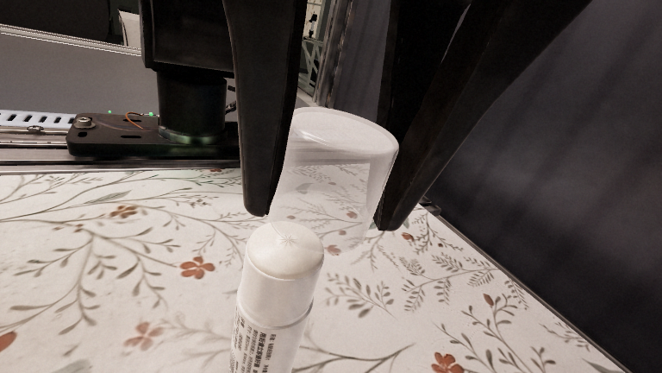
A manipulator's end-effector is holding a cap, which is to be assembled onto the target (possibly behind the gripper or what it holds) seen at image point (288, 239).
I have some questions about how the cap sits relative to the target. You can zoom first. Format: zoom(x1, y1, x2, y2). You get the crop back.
zoom(200, 70, 430, 300)
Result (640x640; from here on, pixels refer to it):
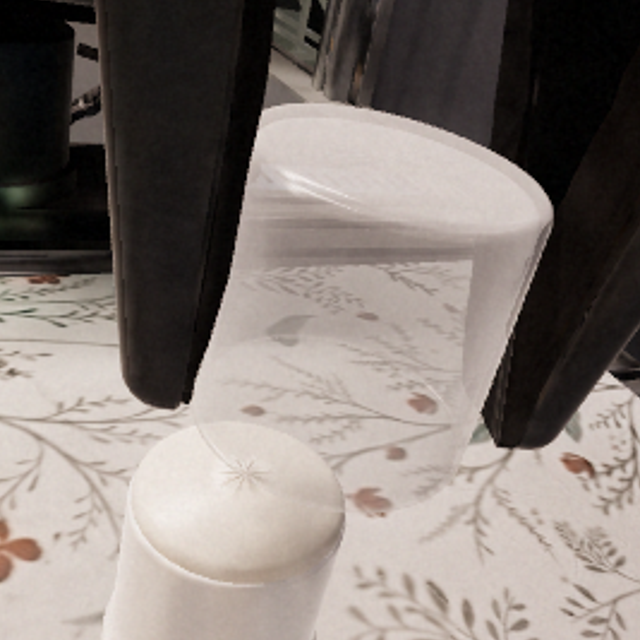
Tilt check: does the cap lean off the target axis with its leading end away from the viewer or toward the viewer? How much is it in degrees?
1° away
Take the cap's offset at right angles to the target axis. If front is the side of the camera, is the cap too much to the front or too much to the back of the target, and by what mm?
Too much to the front, 3.4 mm.
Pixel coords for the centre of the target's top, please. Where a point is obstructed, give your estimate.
x=246, y=473
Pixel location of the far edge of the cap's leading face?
x=342, y=340
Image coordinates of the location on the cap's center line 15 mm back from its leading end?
x=369, y=273
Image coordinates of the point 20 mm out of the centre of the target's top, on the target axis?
x=282, y=311
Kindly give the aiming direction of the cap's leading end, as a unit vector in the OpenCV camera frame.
[-0.25, 0.83, 0.50]
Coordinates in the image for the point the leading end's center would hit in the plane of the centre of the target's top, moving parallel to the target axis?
x=302, y=510
